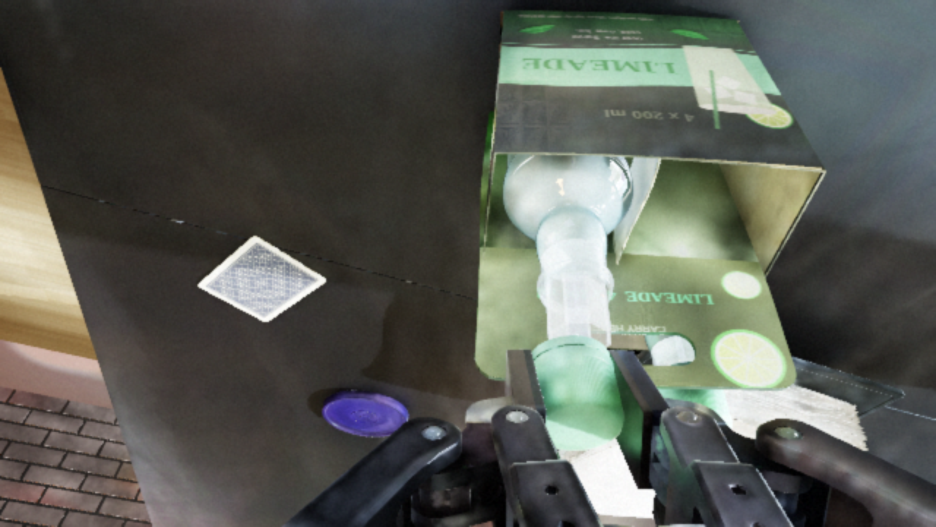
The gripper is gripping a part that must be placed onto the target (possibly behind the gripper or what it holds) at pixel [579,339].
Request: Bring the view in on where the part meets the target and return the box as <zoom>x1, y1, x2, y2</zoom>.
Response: <zoom>460, 260, 660, 460</zoom>
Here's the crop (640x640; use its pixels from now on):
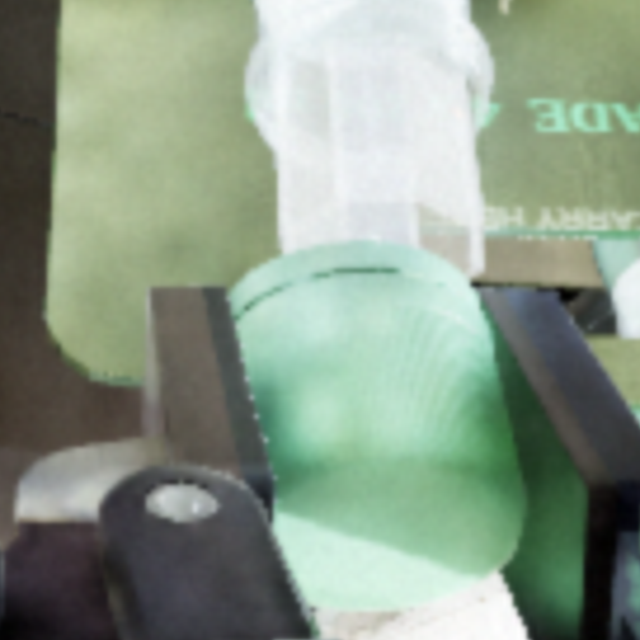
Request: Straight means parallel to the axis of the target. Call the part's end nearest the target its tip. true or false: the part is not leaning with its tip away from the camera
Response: false
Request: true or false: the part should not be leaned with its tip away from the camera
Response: true
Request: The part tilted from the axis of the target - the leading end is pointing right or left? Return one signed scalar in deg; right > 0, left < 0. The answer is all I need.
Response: -4
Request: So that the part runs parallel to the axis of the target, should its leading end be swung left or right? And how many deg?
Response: right, 4°
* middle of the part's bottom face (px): [346, 326]
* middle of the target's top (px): [381, 252]
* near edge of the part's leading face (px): [337, 239]
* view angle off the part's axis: 52°
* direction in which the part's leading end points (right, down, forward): [0.01, -0.66, 0.75]
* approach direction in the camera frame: [0.06, -0.75, 0.66]
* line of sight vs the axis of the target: 56°
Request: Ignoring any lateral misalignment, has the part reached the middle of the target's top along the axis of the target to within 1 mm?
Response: no
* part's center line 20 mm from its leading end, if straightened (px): [360, 527]
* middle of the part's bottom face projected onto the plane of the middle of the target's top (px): [341, 253]
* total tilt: 8°
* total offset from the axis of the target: 3.9 mm
